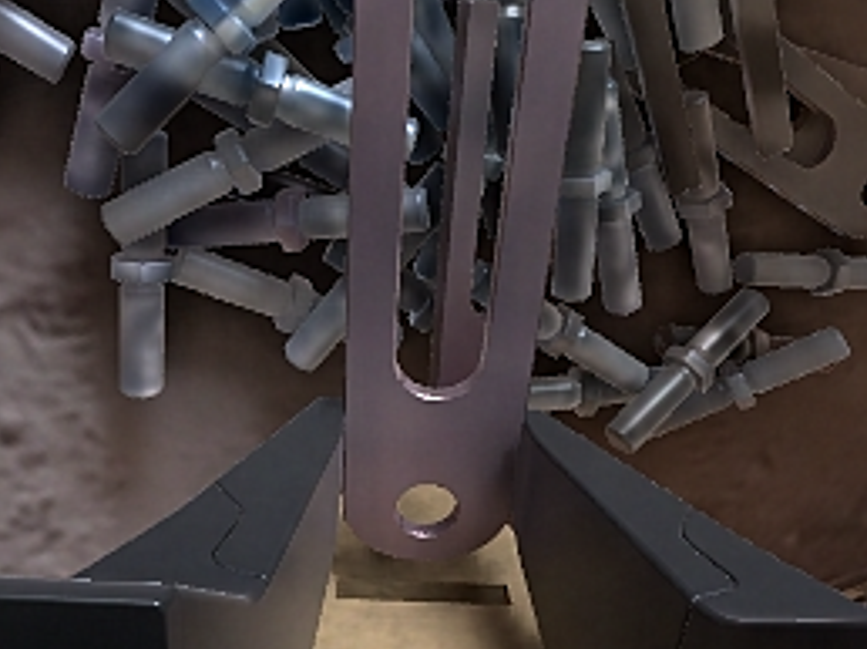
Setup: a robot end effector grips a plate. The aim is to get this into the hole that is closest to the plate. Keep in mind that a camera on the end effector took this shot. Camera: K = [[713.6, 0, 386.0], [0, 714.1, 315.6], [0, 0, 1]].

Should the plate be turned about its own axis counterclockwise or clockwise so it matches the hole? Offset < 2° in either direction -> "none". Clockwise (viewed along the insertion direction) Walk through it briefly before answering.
Across its leading end, its midline runs from (379, 554) to (463, 556)
Matched to the hole, that would run from (379, 554) to (463, 556)
So it's rolled about 0°
Answer: none
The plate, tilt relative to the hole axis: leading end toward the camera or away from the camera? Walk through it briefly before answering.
Leading end at (421, 555)
50 mm back along its center line: (447, 257)
If it were straight, that would be at (449, 249)
The difference has a component of 7.0 px toward the camera
At about 1.85 px/mm, that's 7.0 / 1.85 = 3.8 mm
Its tail end leans asin(3.8 / 50) = 4° that way, so its leading end points away from the camera
Answer: Away
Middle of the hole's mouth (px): (423, 591)
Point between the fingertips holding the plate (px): (413, 434)
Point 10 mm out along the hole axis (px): (428, 539)
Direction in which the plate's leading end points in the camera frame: [-0.05, 0.91, 0.40]
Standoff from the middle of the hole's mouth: 5.4 mm
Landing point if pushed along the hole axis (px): (419, 583)
